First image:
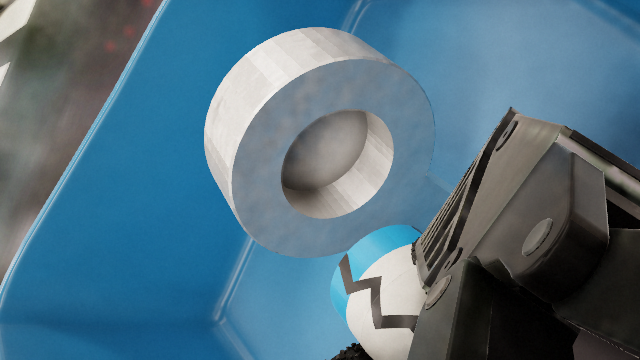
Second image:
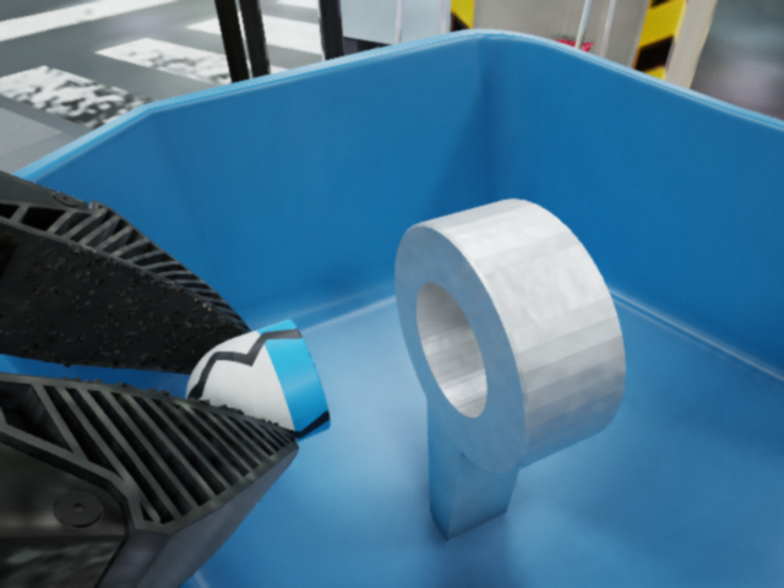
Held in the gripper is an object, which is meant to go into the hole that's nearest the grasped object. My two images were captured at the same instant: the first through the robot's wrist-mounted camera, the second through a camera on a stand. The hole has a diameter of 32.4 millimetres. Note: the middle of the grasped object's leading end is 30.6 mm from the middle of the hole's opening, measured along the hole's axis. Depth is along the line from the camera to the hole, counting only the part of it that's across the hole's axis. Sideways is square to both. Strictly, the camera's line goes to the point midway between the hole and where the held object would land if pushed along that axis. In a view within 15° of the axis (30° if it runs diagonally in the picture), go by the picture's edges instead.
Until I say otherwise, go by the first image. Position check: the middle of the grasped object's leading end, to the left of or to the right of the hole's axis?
Left

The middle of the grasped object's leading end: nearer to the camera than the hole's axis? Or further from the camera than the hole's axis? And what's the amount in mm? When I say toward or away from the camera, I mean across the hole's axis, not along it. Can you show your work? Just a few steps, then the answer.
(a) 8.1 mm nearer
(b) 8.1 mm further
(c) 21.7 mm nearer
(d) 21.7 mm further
The first image: leading end at (381, 273), hole at (339, 166)
The second image: leading end at (308, 373), hole at (448, 349)
Let g be the gap along the axis, d the offset away from the first image's camera, and s the offset to the right in the first image
s ≈ -9.1 mm
In the first image it looks 25.1 mm out along the axis: 0.63 g + 0.77 d + 0.03 s = 25.1
In the second image it looks 32.3 mm out along the axis: 0.93 g + 0.35 d - 0.13 s = 32.3
Solving: g = 30.4 mm, d = 8.1 mm
=> b
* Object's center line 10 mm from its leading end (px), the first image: (404, 300)
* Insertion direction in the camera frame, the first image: [-0.40, -0.49, 0.77]
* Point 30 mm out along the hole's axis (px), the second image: (324, 394)
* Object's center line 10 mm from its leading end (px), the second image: (267, 389)
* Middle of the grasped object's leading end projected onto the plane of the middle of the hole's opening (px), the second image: (425, 333)
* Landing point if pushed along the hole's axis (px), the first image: (327, 205)
